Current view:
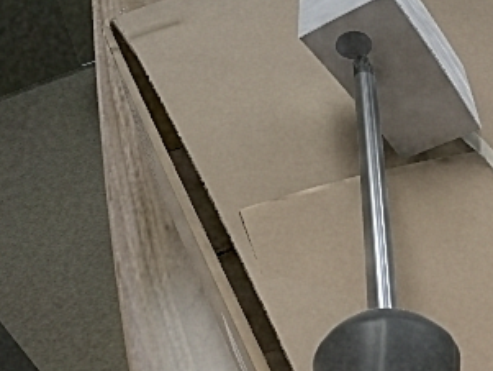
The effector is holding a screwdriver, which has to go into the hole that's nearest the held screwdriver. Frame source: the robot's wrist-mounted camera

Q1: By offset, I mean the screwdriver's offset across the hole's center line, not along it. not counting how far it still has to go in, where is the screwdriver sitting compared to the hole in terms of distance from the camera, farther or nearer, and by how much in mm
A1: farther, 2.5 mm
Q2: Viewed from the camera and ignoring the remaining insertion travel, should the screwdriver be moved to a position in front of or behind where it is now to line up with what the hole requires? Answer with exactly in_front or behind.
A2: in_front
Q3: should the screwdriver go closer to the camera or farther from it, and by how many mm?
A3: closer to the camera, 2.5 mm
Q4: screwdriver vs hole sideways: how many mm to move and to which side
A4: 2.0 mm, left
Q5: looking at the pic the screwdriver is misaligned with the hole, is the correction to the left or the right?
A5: to the left
